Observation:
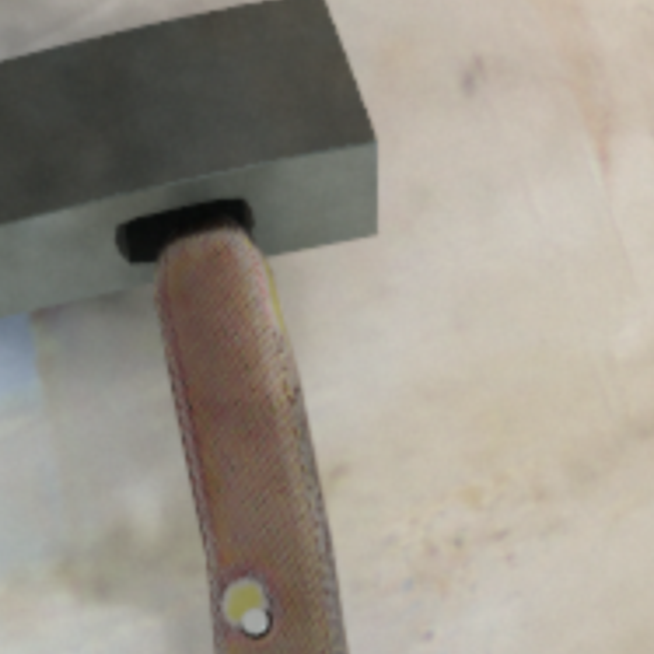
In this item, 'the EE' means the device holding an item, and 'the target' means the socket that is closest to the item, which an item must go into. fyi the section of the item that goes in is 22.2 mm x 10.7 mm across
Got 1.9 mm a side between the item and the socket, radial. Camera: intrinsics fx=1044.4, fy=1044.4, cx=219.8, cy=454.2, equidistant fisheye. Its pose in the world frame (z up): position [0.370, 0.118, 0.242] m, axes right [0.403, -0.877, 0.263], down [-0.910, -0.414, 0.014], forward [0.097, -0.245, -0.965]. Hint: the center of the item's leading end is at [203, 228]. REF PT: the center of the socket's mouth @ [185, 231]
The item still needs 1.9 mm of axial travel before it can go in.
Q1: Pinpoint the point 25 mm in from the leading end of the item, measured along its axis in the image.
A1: [226, 356]

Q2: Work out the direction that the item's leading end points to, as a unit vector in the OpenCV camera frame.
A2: [-0.17, -0.96, 0.21]

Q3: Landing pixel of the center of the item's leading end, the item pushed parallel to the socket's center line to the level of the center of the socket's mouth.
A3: [201, 220]

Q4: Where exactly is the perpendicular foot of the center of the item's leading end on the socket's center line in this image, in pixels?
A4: [186, 239]

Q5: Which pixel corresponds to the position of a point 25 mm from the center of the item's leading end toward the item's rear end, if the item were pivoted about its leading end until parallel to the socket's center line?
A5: [227, 341]

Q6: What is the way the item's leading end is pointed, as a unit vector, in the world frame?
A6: [0.83, 0.49, -0.26]

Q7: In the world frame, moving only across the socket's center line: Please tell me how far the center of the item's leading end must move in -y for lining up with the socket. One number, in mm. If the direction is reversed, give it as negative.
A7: -1

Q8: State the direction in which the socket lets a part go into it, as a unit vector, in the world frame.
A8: [0.78, 0.41, -0.48]

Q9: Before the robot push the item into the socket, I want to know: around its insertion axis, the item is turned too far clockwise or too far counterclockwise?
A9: Too far counterclockwise

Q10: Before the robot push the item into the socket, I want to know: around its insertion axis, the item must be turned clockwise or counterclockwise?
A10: Clockwise

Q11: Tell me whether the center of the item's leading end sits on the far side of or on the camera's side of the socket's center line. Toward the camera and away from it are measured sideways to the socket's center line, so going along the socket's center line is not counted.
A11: camera's side

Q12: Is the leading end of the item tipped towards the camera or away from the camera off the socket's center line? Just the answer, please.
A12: towards

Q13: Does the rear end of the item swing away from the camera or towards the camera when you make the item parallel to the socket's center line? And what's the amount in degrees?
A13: 14 deg towards

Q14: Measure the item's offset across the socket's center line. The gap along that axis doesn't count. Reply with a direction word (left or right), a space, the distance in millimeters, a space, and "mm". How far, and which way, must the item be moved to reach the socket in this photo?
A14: left 3 mm

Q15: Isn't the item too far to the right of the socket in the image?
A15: Yes

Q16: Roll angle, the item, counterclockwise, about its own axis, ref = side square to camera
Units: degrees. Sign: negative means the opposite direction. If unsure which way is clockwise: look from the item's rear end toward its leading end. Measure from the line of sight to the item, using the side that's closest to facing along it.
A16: +13
